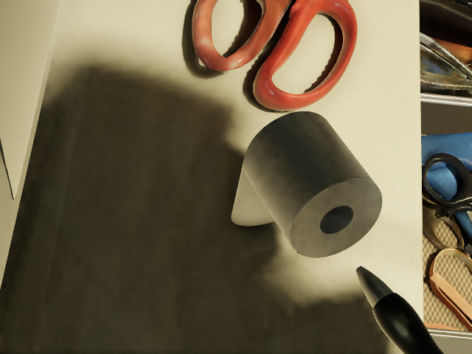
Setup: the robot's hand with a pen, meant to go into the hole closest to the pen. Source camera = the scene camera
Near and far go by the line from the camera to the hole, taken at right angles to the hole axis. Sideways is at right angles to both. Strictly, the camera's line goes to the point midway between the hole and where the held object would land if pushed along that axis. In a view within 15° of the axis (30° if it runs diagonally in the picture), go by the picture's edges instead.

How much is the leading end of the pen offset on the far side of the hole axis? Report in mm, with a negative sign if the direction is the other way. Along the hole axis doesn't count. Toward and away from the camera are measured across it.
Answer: 5.3

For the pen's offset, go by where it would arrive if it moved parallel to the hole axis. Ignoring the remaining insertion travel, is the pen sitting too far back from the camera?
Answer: Yes.

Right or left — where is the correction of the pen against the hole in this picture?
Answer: Right

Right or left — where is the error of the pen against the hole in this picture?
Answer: Left

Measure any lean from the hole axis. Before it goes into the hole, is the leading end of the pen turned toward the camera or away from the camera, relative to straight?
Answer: toward

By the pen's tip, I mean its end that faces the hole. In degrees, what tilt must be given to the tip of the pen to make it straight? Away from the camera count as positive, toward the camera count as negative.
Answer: +11.0°

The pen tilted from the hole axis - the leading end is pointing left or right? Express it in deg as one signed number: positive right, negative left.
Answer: -2.5

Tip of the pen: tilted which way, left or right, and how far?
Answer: 2.5° to the left

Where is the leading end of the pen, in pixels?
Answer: (358, 267)

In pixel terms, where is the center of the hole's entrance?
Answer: (336, 219)

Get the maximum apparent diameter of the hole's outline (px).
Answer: 38

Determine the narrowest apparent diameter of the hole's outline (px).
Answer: 23

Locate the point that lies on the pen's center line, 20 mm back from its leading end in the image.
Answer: (390, 310)

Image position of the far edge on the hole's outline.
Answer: (343, 229)

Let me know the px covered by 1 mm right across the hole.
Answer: 2.7

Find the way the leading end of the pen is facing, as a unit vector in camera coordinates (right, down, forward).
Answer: [-0.50, -0.69, 0.52]

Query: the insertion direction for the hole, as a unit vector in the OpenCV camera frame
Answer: [-0.39, -0.63, 0.67]

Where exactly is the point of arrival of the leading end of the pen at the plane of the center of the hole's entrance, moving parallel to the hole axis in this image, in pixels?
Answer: (333, 232)

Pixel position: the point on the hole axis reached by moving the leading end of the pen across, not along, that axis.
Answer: (361, 255)

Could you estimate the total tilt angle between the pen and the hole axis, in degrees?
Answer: 11.3
